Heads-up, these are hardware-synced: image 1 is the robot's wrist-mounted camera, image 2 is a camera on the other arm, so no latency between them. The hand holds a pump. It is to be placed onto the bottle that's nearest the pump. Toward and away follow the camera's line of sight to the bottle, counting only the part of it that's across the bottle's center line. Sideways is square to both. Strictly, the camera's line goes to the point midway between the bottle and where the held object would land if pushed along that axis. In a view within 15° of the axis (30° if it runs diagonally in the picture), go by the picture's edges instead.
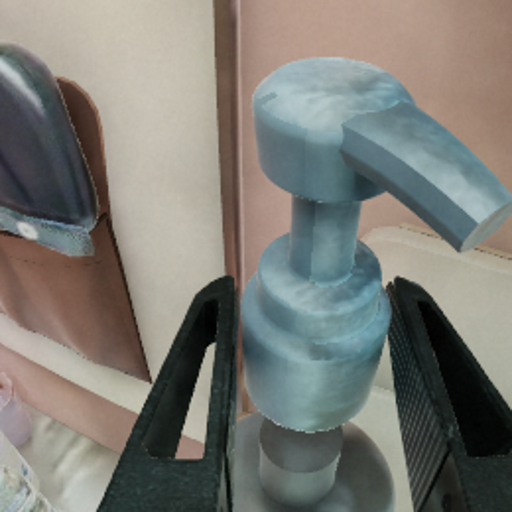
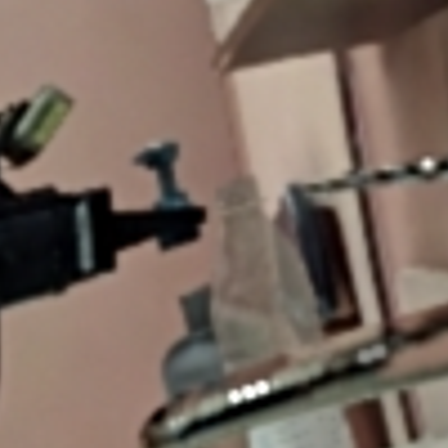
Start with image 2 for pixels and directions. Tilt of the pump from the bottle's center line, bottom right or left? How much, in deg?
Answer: 0°
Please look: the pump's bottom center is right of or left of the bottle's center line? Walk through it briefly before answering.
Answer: Bottom at [181, 245], bottle at [194, 290]
Gap along the axis ≈ 32.2 mm
Pushed straight on, it lands at [192, 291]
Its miss has a component of 2.7 px left
Scale that way ≈ 1.55 px/mm
Offset = 2.7 / 1.55 = 1.7 mm
Answer: left
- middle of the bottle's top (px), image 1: [301, 435]
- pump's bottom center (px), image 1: [308, 377]
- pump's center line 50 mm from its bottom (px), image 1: [326, 201]
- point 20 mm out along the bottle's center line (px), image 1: [306, 398]
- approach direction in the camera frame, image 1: [-0.02, 0.73, 0.68]
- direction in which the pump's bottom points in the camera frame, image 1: [-0.02, 0.74, 0.68]
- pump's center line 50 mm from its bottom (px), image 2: [165, 175]
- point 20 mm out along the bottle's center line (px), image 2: [188, 262]
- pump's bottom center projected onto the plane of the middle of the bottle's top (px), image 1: [300, 441]
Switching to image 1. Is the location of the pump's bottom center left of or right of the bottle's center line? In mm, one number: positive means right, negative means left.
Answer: 0.0
